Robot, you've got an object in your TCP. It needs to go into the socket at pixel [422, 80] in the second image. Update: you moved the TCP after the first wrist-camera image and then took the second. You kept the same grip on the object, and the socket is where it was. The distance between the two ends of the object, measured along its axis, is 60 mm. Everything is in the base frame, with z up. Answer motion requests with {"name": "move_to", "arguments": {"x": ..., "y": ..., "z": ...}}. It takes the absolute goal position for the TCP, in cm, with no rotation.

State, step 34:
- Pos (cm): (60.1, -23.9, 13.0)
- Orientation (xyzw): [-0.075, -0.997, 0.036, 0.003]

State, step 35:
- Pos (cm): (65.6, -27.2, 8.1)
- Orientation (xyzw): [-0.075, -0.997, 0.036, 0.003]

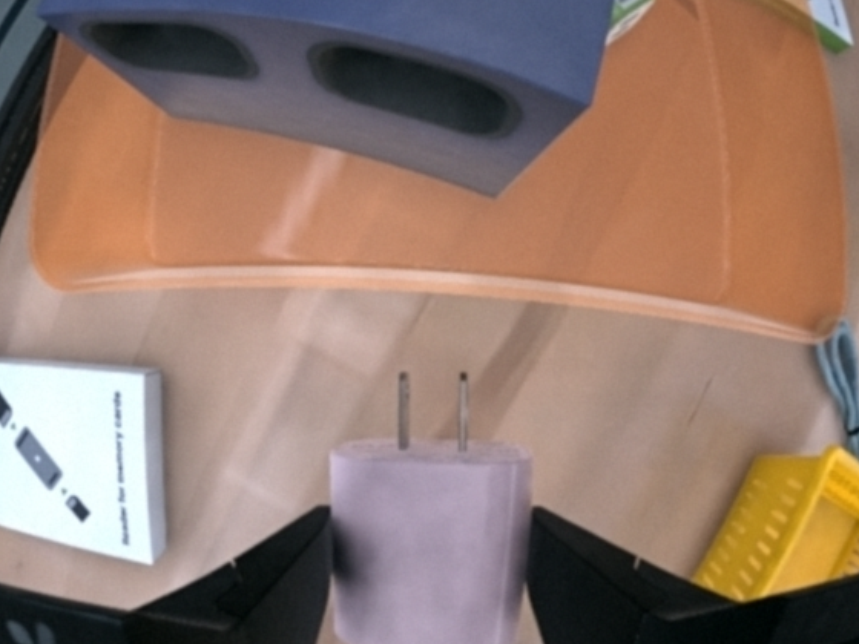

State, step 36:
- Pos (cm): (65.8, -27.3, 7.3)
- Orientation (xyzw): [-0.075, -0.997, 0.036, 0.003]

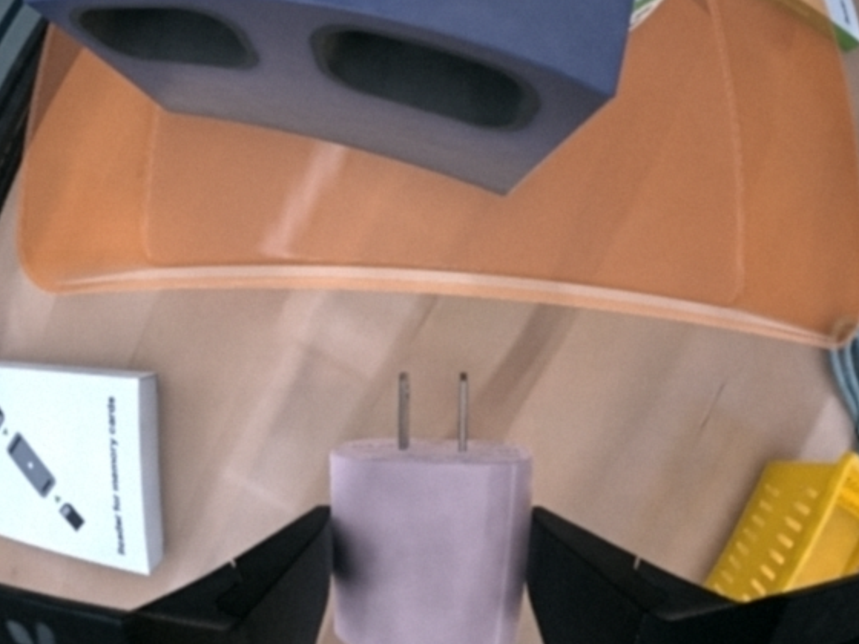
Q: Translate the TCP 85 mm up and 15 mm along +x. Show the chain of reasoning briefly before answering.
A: Now at (65.8, -27.3, 7.3)
Move by (1.5, 0.0, 8.5)
x: 65.8 + 1.5 = 67.3
y: -27.3 + 0.0 = -27.3
z: 7.3 + 8.5 = 15.8
Answer: {"name": "move_to", "arguments": {"x": 67.3, "y": -27.3, "z": 15.8}}
